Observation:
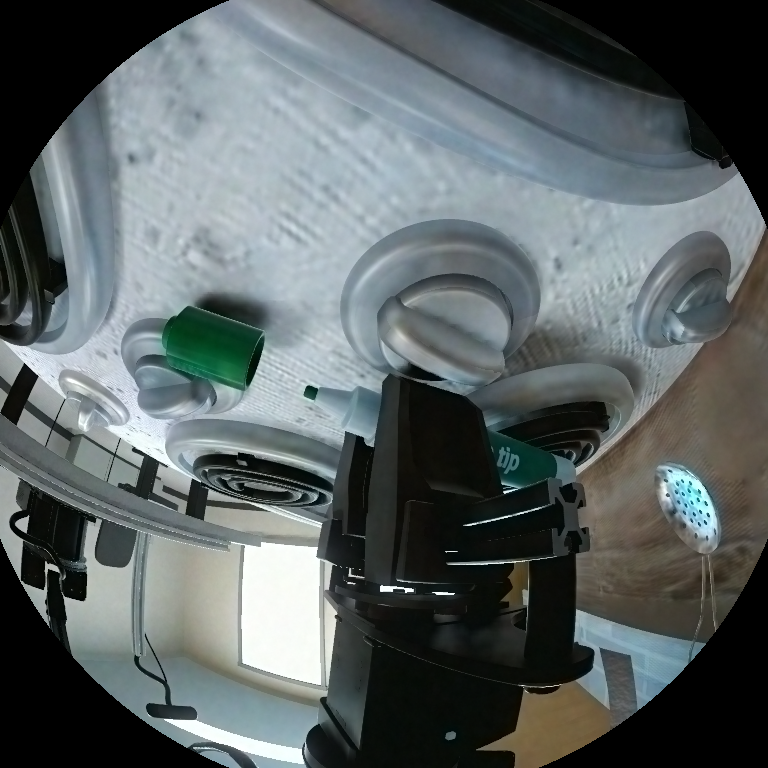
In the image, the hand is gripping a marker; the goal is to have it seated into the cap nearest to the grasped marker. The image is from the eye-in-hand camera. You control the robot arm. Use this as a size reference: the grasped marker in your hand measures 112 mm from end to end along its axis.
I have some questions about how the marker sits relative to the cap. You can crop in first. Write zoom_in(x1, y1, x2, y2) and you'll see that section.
zoom_in(210, 250, 390, 430)
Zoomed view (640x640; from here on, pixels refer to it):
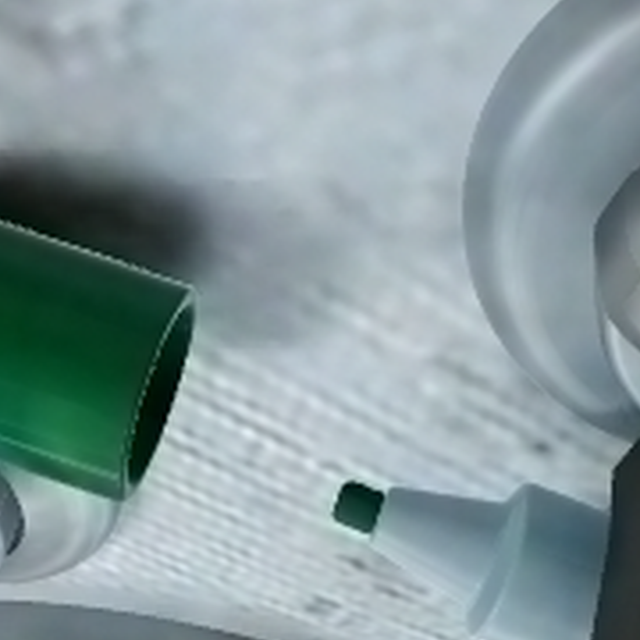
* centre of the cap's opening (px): (160, 395)
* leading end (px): (336, 498)
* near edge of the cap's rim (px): (146, 388)
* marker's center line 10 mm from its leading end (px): (454, 543)
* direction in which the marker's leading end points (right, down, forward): [-0.90, -0.36, -0.25]
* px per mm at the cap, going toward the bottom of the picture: 13.4
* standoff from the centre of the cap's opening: 15.4 mm
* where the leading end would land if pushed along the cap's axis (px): (153, 438)
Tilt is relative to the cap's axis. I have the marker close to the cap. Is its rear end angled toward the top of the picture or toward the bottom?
Bottom
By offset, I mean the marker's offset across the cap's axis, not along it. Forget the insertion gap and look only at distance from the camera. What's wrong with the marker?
Too far from the camera.
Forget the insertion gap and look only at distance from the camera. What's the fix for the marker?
Move it toward the camera.
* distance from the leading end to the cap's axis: 4.5 mm
